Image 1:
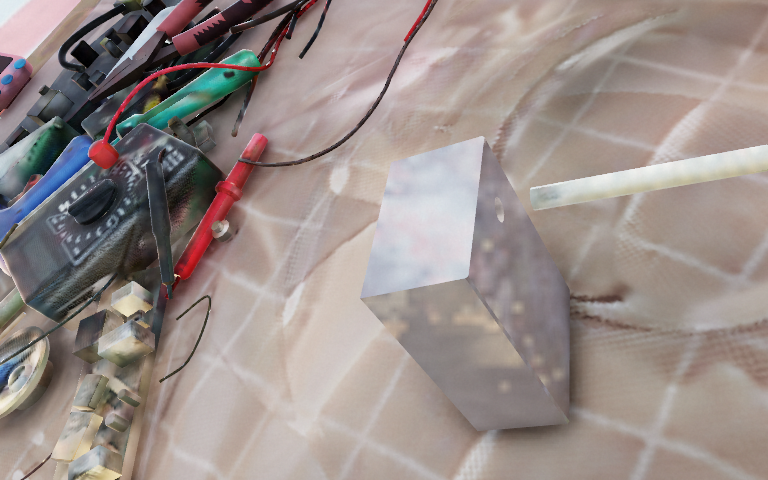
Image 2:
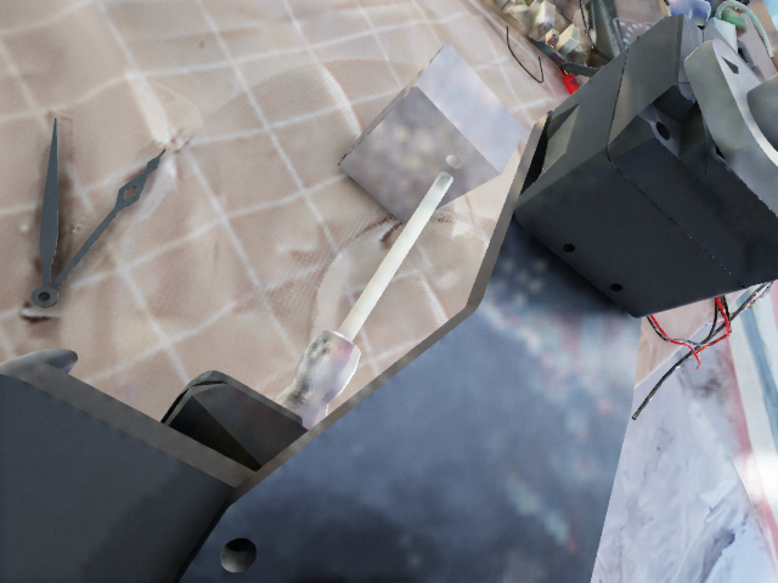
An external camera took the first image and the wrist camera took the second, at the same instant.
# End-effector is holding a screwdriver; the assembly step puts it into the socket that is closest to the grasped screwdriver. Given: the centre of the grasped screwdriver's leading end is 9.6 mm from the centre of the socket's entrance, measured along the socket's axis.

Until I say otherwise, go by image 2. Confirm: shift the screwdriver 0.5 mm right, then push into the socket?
No. That move goes the wrong way. Swing the screwdriver's back end 6° toward the camera, pivoting on its leading end. Shift the screwdriver 0.5 mm left. Then slide it straight in.
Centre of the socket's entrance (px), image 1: (499, 209)
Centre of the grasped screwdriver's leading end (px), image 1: (532, 199)
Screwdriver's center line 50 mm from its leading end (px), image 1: (736, 158)
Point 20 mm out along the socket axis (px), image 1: (570, 192)
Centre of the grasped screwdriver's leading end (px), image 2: (446, 177)
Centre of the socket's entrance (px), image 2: (454, 161)
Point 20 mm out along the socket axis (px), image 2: (434, 193)
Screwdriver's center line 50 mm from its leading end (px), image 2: (390, 273)
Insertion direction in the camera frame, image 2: [0.46, -0.78, 0.42]
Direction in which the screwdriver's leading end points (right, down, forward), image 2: [0.47, -0.82, 0.33]
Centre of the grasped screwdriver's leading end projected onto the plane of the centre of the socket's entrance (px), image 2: (455, 162)
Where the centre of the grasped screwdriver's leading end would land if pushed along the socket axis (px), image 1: (498, 207)
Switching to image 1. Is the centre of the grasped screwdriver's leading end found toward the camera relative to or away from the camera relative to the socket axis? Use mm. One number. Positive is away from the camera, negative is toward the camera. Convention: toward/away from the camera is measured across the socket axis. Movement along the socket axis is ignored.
0.0
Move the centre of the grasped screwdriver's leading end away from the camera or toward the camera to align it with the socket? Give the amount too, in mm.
0.0 mm
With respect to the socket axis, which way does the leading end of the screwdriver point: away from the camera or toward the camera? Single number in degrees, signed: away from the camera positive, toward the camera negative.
-5
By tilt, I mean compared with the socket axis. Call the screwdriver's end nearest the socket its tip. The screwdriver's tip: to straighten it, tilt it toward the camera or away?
Away, by 5°.
